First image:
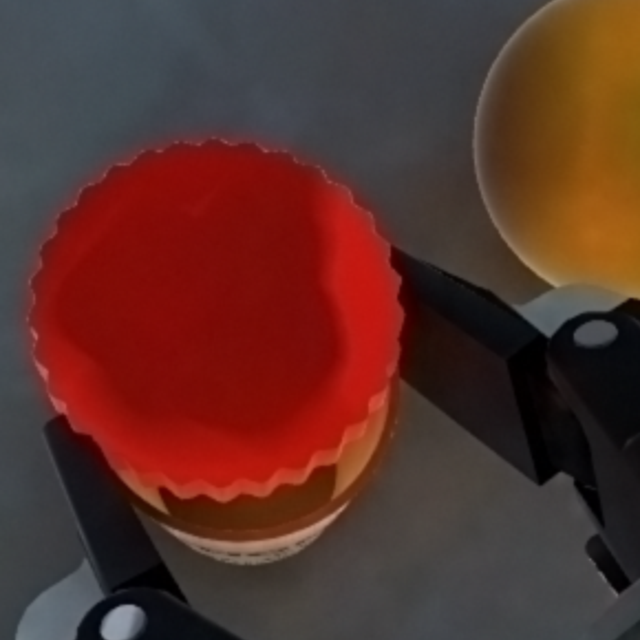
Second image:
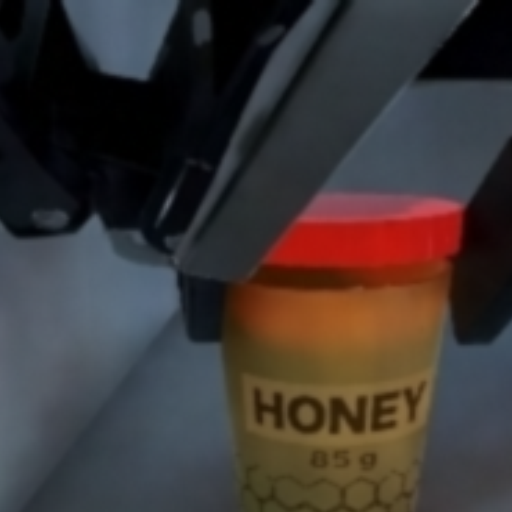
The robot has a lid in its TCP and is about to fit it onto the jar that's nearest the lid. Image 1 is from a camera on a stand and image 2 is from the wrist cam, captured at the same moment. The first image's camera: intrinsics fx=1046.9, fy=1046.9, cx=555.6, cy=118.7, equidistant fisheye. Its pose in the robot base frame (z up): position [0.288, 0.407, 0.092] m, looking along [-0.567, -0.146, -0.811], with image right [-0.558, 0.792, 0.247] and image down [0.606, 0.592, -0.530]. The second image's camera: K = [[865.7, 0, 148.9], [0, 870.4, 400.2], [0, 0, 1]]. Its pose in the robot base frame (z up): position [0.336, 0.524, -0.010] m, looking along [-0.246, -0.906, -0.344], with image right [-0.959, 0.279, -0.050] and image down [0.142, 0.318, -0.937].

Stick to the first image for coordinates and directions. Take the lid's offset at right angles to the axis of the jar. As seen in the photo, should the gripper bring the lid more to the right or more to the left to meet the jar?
It should bring it more to the right.
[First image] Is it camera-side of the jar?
No.
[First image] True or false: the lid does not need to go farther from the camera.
True
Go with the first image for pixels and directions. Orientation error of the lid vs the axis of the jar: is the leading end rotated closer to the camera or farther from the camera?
Closer
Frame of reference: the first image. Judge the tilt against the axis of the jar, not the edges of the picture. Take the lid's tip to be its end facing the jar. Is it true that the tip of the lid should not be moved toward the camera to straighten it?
Yes
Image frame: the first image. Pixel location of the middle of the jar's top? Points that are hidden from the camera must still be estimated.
(236, 377)
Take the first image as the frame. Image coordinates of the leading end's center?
(216, 322)
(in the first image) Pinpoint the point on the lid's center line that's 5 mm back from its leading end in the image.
(215, 307)
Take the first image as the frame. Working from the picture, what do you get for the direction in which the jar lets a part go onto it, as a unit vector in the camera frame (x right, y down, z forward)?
[-0.25, 0.53, 0.81]
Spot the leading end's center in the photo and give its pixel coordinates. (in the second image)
(329, 245)
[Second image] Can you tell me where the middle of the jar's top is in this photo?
(329, 263)
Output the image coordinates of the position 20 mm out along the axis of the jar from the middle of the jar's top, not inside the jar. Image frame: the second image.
(331, 155)
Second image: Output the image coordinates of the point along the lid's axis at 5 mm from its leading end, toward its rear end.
(330, 219)
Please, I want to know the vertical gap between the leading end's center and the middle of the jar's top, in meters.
0.0021 m
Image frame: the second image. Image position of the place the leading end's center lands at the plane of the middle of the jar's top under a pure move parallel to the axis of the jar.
(329, 255)
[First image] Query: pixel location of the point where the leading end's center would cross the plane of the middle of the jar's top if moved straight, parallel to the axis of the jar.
(217, 327)
